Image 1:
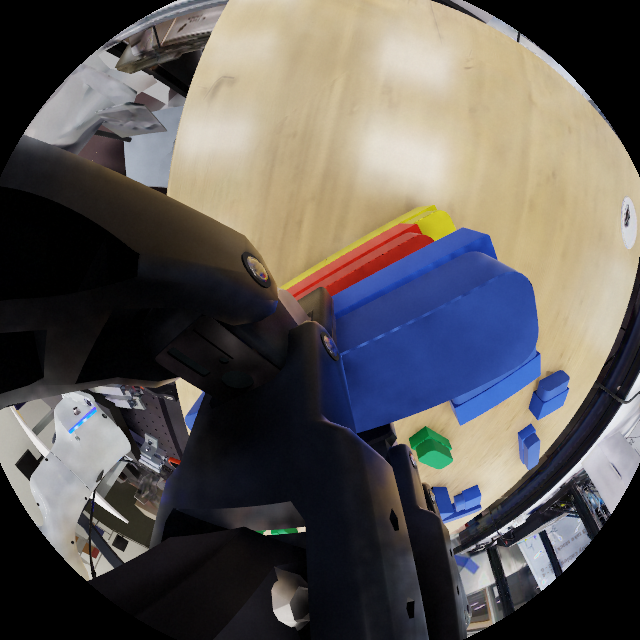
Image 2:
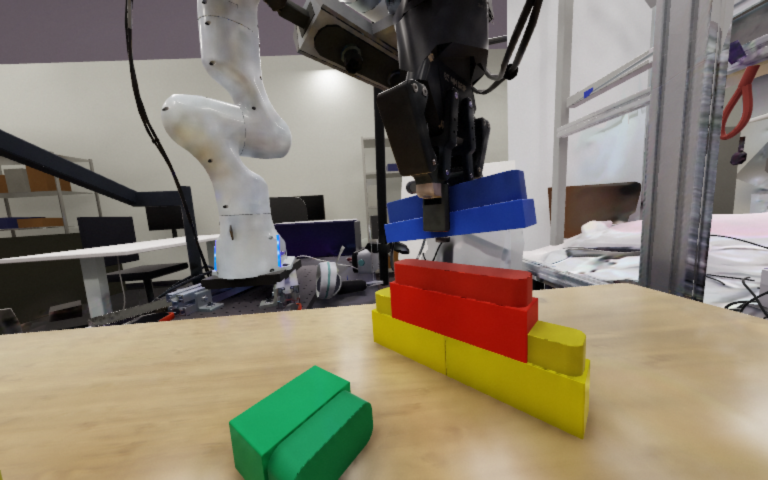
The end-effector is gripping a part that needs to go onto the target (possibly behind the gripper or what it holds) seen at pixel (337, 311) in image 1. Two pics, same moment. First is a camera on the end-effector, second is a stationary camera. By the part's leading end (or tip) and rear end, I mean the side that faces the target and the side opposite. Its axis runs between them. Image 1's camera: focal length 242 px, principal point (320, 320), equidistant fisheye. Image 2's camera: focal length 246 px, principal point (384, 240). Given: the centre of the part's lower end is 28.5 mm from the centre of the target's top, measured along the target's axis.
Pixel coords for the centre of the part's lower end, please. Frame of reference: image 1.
(335, 336)
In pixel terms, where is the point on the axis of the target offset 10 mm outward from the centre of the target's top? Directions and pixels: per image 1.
(337, 318)
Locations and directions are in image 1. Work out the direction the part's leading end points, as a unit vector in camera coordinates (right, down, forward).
[0.15, -0.45, 0.88]
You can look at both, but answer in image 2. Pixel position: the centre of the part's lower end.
(450, 234)
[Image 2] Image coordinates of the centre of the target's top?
(451, 266)
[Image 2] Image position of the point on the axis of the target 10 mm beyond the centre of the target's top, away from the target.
(451, 255)
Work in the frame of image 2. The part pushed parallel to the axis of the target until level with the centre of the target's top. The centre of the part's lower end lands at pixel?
(451, 266)
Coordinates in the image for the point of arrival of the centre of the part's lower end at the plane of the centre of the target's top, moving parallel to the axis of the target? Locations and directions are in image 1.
(335, 311)
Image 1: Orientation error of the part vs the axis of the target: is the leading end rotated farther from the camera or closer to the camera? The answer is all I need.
closer
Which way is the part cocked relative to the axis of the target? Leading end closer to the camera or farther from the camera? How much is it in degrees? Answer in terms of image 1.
4.2° closer
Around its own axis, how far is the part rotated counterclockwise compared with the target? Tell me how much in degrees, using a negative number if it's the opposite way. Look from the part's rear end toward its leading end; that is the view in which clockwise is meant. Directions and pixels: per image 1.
0.5
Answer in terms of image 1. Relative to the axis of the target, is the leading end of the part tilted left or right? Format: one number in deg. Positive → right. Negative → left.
5.4
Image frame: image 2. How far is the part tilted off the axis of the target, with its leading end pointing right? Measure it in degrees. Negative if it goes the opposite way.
6.3
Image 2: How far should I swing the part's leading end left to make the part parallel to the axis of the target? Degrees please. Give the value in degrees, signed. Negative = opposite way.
6.3
